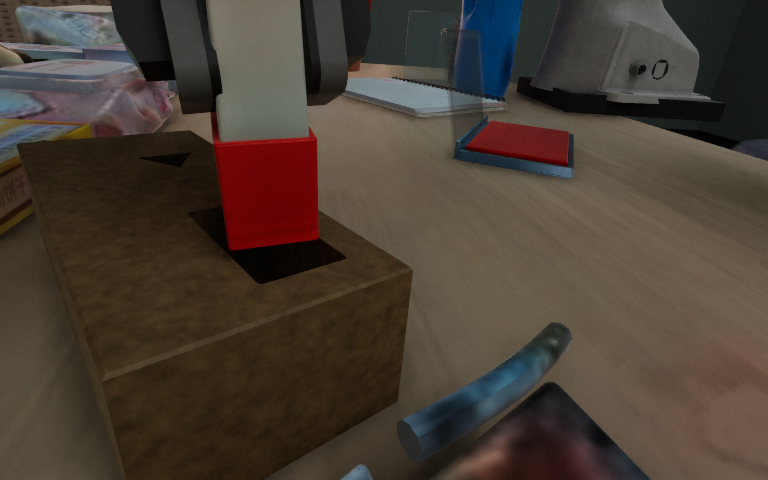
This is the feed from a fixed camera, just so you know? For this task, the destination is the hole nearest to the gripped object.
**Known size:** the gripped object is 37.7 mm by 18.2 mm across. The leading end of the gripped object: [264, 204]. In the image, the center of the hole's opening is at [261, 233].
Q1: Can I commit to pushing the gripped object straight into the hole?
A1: No. Swing the gripped object's top 2° right and 5° to the far side, pivoting on its lower end. Roll it 20° counterclockwise, as seen from its top. Move the gripped object 1.0 mm left and 6.4 mm to the near side. Then guide it straight in.

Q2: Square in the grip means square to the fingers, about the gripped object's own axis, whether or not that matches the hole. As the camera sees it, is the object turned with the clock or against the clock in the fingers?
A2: with

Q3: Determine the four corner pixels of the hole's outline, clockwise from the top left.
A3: [186, 212], [263, 198], [348, 258], [259, 285]

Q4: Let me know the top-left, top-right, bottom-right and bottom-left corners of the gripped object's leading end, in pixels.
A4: [220, 175], [290, 170], [319, 240], [228, 251]

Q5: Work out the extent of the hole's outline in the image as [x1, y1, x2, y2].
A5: [186, 198, 348, 285]

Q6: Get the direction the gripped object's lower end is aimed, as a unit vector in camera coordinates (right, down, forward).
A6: [-0.06, 0.85, 0.52]

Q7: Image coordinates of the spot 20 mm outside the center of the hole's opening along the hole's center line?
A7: [257, 146]

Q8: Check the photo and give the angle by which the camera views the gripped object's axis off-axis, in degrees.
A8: 63

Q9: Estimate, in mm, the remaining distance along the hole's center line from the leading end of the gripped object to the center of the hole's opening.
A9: 4.6 mm

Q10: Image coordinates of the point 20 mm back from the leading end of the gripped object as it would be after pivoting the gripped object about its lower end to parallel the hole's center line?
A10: [260, 118]

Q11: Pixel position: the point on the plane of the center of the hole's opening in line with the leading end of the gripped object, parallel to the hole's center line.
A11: [265, 222]

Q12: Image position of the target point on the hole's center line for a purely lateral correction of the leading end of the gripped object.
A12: [260, 215]

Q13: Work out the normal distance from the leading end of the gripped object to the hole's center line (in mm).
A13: 6.5
